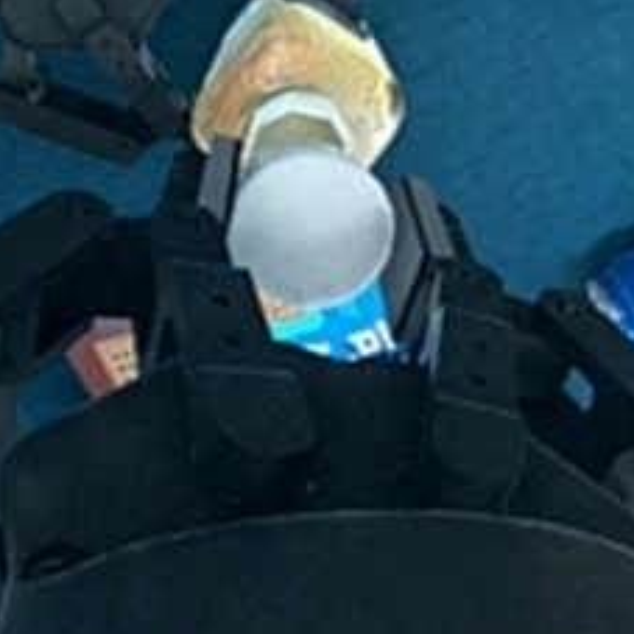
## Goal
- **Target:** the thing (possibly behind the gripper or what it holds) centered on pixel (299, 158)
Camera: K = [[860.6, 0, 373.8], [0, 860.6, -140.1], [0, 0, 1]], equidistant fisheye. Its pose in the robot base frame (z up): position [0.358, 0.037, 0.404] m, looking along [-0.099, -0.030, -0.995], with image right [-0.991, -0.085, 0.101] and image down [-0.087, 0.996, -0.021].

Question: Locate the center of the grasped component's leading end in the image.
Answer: (302, 217)

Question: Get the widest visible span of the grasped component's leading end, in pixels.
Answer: 160 px

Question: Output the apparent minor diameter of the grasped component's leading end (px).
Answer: 153 px

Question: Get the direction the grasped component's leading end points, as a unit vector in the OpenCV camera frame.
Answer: [-0.19, 0.24, 0.95]

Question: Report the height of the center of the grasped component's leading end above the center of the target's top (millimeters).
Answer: 43.2 mm

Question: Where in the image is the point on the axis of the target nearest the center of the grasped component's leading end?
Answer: (302, 216)

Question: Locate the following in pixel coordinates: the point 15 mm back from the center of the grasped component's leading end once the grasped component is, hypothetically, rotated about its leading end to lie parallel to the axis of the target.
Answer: (304, 244)

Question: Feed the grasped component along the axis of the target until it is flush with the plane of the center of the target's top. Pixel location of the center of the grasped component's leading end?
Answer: (299, 159)

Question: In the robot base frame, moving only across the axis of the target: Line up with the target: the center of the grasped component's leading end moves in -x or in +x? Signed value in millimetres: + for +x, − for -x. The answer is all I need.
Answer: 0.1

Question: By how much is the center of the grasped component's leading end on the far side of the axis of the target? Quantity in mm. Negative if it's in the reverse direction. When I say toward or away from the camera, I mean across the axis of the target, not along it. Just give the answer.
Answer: 0.3

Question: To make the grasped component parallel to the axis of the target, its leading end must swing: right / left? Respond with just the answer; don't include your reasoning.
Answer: right

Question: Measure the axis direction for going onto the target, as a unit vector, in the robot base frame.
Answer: [0.00, 0.00, -1.00]

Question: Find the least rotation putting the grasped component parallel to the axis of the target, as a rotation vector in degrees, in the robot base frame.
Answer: [-13, 4, 0]

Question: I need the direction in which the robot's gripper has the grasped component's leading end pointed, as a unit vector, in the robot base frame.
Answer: [0.08, 0.22, -0.97]

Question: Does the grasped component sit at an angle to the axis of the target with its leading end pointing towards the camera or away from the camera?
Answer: away

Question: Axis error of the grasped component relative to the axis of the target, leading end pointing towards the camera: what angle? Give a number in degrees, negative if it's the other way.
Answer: -12
